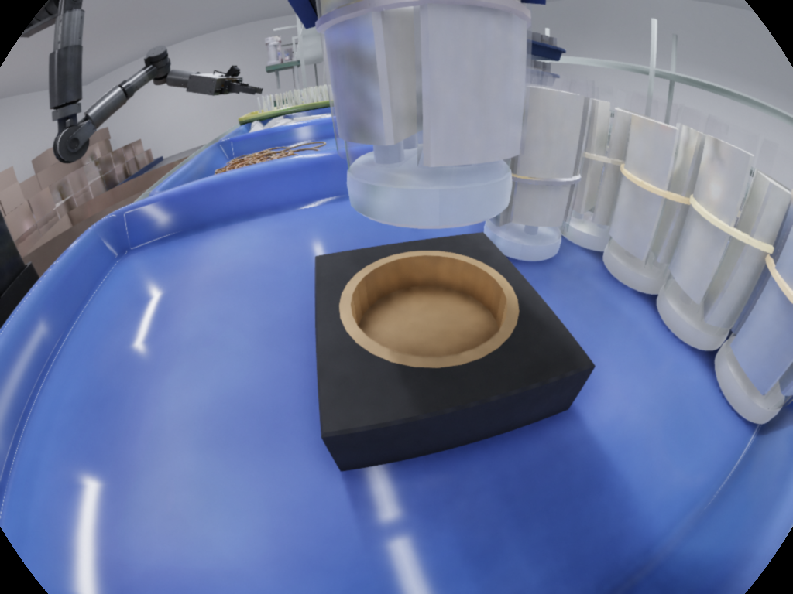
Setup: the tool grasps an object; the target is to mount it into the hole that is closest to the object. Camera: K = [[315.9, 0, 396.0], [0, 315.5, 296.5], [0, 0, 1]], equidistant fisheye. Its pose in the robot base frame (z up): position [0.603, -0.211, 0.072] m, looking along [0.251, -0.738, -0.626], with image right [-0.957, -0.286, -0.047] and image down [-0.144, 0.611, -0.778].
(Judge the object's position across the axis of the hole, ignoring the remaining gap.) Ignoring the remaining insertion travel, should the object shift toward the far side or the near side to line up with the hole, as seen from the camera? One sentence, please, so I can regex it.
It should shift toward the near side.
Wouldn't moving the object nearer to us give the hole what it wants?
Yes
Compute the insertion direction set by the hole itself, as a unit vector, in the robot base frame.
[0.00, 0.00, -1.00]
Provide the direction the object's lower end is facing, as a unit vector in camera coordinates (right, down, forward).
[0.06, 0.79, 0.62]
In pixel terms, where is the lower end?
[429, 197]
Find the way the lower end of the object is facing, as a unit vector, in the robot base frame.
[-0.01, 0.01, -1.00]
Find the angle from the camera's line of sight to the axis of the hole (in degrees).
51 degrees
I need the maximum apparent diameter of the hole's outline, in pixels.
156 px
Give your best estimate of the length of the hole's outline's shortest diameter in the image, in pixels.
101 px
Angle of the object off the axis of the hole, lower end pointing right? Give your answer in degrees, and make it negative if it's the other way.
1
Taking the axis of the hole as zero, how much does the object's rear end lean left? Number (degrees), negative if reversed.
1
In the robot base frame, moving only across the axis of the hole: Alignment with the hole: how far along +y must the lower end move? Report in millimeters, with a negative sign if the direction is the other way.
6.0
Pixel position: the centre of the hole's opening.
[429, 296]
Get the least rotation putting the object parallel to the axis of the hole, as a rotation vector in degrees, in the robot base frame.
[-1, -1, 0]
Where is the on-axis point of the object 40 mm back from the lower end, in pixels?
[423, 20]
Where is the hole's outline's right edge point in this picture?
[506, 298]
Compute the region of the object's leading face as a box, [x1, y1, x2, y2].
[350, 175, 508, 231]
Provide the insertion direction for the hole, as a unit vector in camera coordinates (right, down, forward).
[0.05, 0.78, 0.63]
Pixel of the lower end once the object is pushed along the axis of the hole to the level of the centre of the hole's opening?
[428, 282]
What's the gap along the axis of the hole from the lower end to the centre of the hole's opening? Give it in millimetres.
24.3 mm
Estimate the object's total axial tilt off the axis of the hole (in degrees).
1 degree
